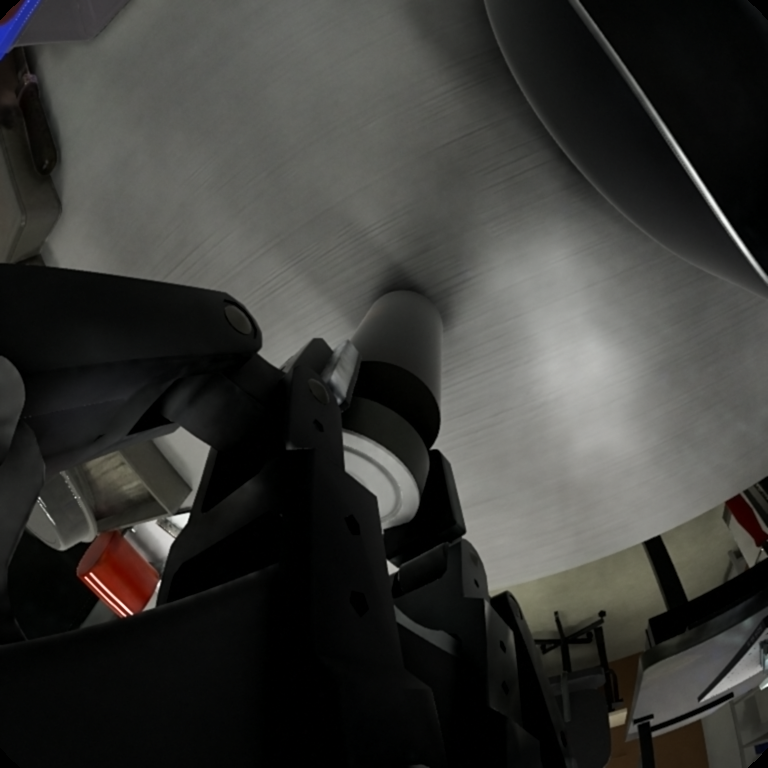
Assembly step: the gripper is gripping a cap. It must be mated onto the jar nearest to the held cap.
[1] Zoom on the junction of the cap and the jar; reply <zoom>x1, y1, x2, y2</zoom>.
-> <zoom>270, 310, 560, 600</zoom>
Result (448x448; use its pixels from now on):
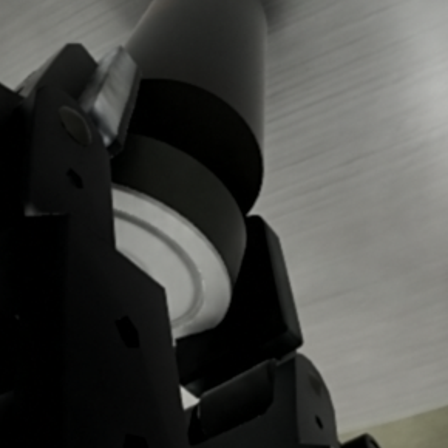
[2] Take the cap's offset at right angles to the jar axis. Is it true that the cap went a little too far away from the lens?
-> Yes
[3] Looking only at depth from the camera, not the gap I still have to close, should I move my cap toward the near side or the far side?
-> Toward the near side.
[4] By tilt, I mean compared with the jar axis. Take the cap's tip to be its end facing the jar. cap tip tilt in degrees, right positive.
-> 5
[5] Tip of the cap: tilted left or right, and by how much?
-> Right by 5°
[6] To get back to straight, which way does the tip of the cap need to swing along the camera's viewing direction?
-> Away from the camera
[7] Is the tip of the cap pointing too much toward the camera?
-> Yes
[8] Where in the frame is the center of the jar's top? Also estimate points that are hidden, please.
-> (162, 170)
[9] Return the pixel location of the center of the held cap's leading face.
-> (135, 222)
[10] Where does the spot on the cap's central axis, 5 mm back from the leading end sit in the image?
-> (126, 241)
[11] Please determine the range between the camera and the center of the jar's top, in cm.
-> 11.4 cm
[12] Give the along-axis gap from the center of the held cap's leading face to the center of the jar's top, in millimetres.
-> 15
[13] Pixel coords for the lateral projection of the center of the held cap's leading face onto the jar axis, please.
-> (148, 215)
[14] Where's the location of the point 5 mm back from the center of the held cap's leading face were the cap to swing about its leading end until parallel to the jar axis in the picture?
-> (129, 239)
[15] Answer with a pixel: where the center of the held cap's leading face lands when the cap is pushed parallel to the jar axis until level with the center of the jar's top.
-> (151, 176)
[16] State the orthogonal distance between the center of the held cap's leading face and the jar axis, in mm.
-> 3
